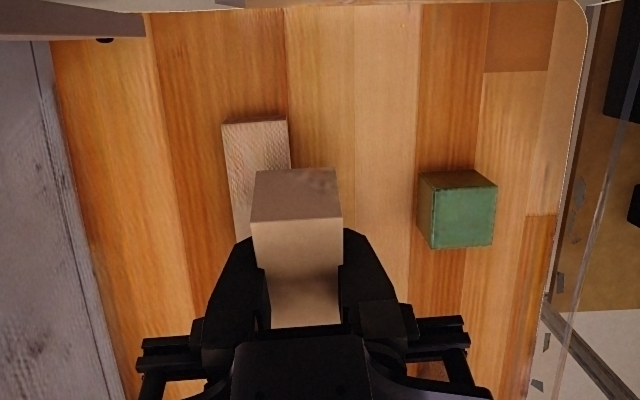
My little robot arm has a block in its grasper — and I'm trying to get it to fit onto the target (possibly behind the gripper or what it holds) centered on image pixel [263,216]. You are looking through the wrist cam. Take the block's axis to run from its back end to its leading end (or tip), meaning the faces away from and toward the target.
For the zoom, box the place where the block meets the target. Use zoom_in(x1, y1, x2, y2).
zoom_in(120, 0, 500, 380)
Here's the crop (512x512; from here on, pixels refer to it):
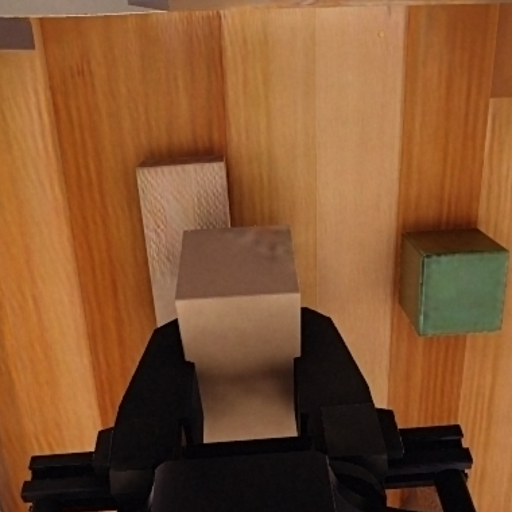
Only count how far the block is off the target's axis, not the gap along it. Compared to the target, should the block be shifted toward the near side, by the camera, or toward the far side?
Toward the far side, 8.8 mm.
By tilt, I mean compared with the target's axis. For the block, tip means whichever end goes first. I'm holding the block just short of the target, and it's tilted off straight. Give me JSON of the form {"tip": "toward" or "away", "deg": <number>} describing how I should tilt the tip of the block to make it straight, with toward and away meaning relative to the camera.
{"tip": "away", "deg": 17.5}
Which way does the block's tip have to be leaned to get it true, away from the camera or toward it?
Away
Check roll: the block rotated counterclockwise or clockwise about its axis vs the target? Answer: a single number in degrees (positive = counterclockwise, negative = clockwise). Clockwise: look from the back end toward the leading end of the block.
-0.3
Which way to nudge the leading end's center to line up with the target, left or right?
left
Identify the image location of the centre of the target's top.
x=193, y=291
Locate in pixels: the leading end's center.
x=243, y=309
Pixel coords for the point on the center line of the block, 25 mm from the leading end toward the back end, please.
x=245, y=372
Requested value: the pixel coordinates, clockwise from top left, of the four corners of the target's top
x=134, y=166, x=224, y=160, x=244, y=398, x=166, y=403
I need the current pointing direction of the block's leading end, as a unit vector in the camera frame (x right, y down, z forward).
[-0.05, -0.62, 0.78]
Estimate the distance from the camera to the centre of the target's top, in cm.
20.6 cm
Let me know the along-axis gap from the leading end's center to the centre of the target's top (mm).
30.0 mm
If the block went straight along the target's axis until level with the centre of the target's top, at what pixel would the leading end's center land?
x=244, y=274
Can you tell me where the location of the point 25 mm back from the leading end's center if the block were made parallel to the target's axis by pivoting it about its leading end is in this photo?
x=243, y=349
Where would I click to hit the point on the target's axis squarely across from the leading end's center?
x=184, y=329
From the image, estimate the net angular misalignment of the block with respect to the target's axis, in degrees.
17.8°
